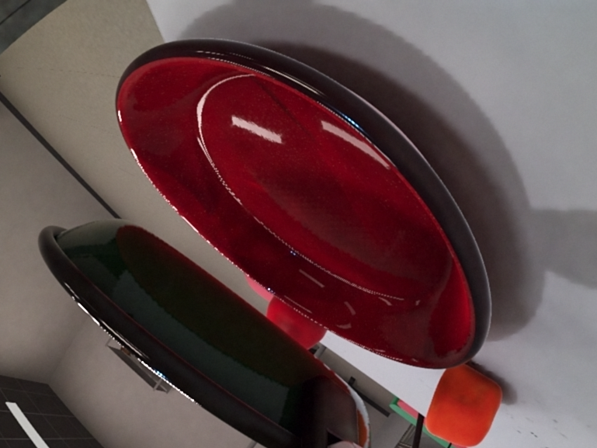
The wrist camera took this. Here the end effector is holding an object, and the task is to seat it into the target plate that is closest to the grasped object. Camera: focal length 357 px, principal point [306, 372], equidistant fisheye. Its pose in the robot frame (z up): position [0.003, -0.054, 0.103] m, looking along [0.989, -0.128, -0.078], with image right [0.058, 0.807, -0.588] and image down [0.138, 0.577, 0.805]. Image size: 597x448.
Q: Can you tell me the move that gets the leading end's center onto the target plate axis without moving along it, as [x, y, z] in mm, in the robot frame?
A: [-9.4, -8.3, 0.0]

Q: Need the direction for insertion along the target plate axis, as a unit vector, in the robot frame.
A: [0.00, 0.00, -1.00]
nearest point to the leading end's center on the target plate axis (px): [230, 295]
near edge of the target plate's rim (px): [354, 134]

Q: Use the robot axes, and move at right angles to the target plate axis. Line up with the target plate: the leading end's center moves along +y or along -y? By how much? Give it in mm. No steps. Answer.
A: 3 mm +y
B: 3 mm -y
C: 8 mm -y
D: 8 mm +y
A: C
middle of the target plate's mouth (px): [274, 240]
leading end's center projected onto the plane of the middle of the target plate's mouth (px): [288, 254]
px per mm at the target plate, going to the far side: 0.5
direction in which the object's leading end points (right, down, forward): [0.61, -0.79, -0.01]
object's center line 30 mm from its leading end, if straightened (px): [213, 351]
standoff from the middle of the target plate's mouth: 40 mm
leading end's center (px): [245, 308]

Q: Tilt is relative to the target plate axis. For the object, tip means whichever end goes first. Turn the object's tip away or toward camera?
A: away

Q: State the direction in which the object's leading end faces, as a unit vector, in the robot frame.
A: [-0.08, 0.03, -1.00]
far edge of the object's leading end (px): [241, 309]

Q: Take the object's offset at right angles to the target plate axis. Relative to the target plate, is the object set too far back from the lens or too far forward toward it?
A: Too far back from the lens, 5 mm.
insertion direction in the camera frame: [0.59, -0.80, 0.08]
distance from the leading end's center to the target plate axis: 13 mm
